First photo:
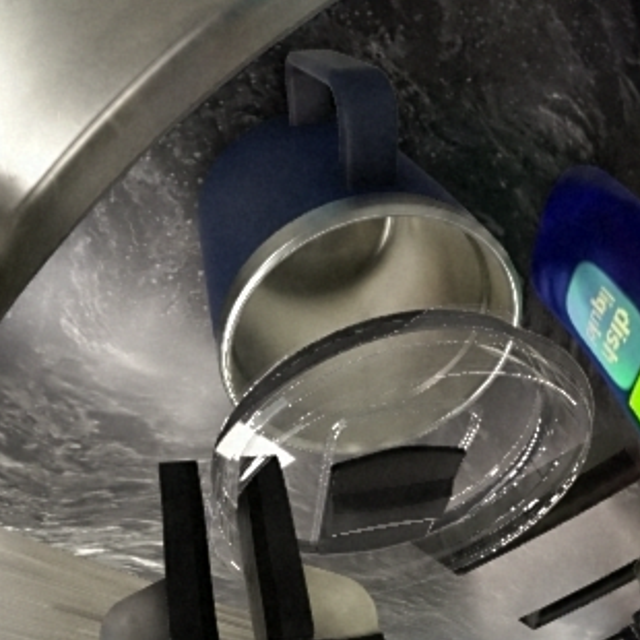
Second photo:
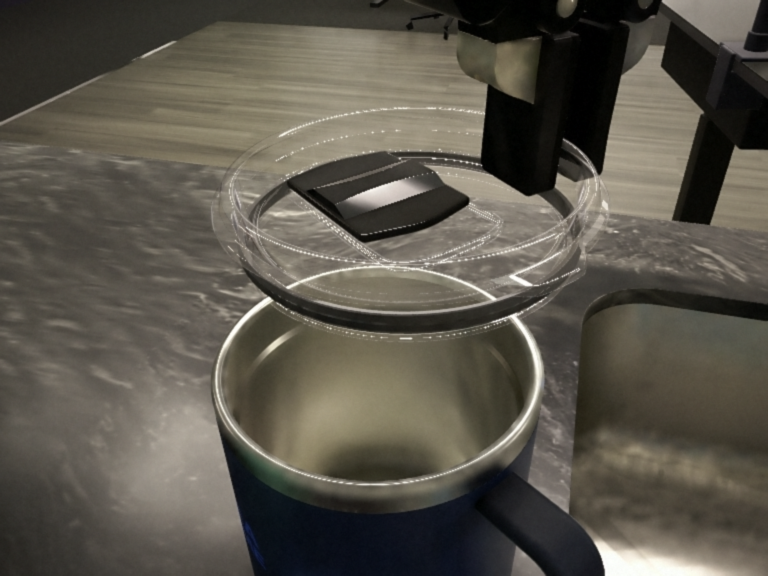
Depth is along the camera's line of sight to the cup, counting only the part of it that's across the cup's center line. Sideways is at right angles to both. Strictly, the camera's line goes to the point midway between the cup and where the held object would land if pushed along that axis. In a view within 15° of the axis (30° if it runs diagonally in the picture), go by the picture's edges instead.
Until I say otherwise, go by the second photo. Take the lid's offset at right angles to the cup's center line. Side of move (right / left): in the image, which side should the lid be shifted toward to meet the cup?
Left

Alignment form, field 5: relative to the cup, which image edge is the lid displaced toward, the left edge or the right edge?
Right edge

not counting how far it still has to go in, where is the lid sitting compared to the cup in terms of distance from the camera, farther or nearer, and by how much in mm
farther, 4 mm

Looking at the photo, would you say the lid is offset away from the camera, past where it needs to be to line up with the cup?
Yes

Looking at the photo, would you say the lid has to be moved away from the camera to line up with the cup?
No
